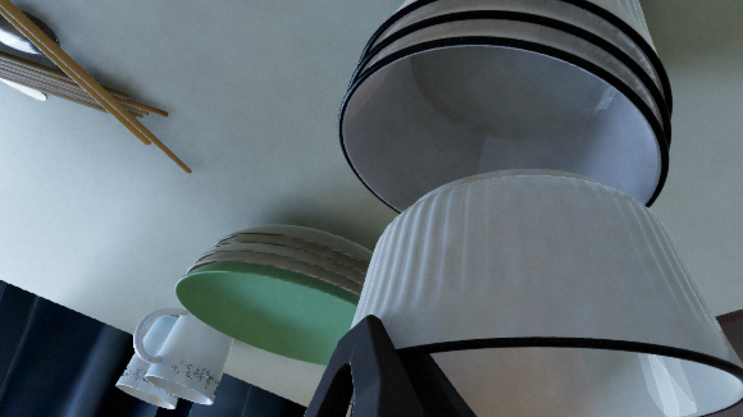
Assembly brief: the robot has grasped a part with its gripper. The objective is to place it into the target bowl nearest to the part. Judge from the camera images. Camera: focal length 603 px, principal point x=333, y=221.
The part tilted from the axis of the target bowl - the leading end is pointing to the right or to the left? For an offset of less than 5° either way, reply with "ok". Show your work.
Leading end at x=510, y=225
50 mm back along its center line: x=522, y=373
If it were straight, that would be at x=482, y=363
The difference has a component of 42.2 px to the right
At about 3.53 px/mm, that's 42.2 / 3.53 = 12.0 mm
Its rear end leans asin(12.0 / 50) = 14° that way, so its leading end points to the left
Answer: Left
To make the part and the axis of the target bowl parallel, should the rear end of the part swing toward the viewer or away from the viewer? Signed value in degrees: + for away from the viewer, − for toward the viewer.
-5
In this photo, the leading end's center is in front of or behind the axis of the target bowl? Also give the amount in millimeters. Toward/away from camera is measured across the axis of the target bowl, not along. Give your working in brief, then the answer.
Leading end at x=510, y=225, target bowl at x=487, y=164
Gap along the axis ≈ 22.0 mm
Pushed straight in, it lands at x=520, y=174
Its miss has a component of 3.2 px away from the viewer
Scale that way ≈ 1.74 px/mm
Offset = 3.2 / 1.74 = 1.8 mm
Answer: Behind, 1.8 mm
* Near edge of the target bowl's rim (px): x=508, y=48
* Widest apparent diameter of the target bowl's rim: 316 px
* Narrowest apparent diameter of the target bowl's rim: 193 px
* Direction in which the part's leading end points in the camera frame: [0.06, -0.89, 0.46]
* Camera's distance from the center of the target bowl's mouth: 22.3 cm
